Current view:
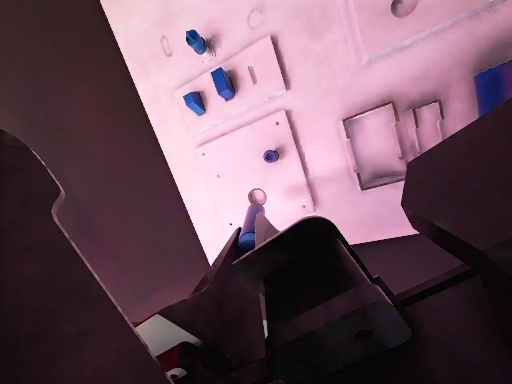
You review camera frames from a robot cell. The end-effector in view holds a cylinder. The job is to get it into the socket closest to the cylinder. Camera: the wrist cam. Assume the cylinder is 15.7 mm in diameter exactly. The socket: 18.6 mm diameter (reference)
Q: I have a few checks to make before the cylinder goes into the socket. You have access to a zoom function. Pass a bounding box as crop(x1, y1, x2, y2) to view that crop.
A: crop(220, 160, 330, 270)
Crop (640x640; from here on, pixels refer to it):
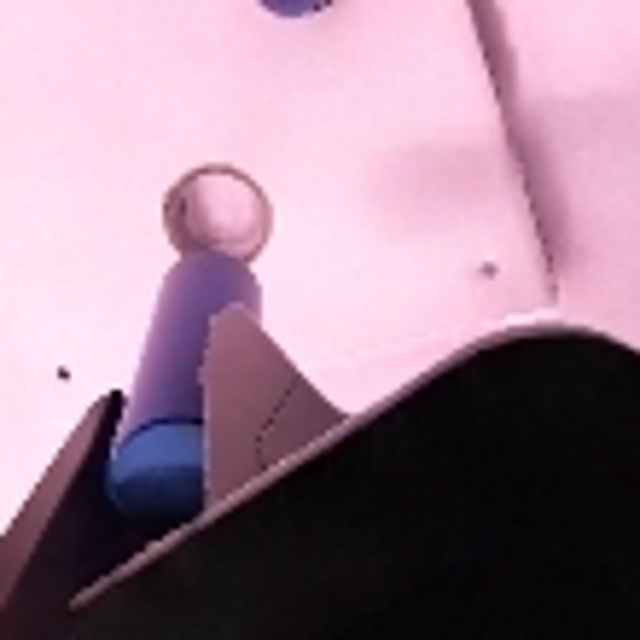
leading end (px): (210, 298)
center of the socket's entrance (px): (217, 219)
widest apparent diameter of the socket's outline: 95 px
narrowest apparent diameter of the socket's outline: 88 px
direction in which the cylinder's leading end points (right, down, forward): [0.06, -0.28, 0.96]

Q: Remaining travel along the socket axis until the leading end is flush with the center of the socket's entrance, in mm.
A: Unclear from this far: probably 33 to 54 mm. A closer look would help.
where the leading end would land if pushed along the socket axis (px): (273, 217)
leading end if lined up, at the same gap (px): (139, 299)

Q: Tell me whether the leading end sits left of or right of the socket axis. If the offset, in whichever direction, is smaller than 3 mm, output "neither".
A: right

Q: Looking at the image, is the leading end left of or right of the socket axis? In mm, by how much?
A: right, 11.1 mm

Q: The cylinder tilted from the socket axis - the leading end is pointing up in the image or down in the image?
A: up

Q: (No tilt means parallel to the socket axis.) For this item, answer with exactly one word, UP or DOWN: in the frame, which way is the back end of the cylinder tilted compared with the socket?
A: DOWN

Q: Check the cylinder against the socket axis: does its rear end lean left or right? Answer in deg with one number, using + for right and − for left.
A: +11.5

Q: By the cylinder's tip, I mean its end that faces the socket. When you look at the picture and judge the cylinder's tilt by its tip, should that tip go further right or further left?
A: The tip should go further right.
